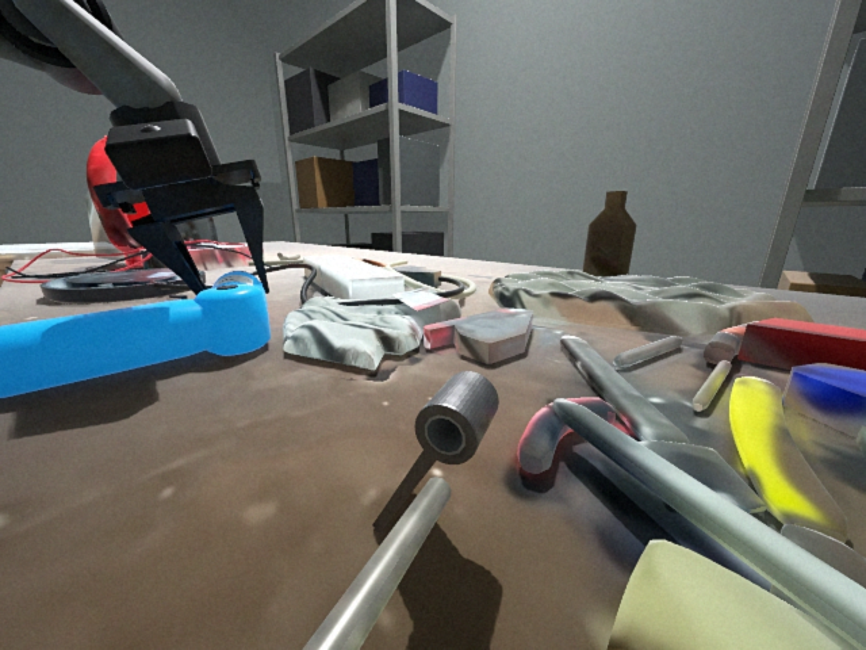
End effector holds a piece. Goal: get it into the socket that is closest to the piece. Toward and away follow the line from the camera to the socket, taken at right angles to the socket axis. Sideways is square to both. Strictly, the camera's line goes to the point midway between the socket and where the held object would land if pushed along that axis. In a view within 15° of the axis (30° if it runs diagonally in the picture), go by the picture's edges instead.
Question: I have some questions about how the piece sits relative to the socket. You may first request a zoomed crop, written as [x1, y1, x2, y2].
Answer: [300, 340, 570, 610]
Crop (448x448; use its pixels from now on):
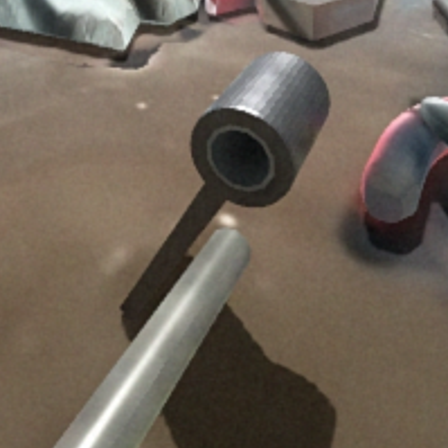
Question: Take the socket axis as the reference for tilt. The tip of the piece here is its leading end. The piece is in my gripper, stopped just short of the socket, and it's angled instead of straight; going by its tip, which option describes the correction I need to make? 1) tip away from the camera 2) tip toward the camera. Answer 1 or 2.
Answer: 2
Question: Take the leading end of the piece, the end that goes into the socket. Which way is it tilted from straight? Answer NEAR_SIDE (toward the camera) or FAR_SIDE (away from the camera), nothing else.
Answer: FAR_SIDE
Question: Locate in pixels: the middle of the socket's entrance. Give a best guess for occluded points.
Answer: (239, 158)
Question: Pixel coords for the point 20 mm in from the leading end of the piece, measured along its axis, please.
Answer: (138, 385)
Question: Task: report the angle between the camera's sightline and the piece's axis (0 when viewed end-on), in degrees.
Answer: 41°
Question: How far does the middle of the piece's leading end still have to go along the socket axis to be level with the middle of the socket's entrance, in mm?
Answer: 13.9 mm
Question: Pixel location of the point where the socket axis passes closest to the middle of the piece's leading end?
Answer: (194, 222)
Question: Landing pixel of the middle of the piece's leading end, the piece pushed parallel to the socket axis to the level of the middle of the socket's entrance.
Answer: (270, 179)
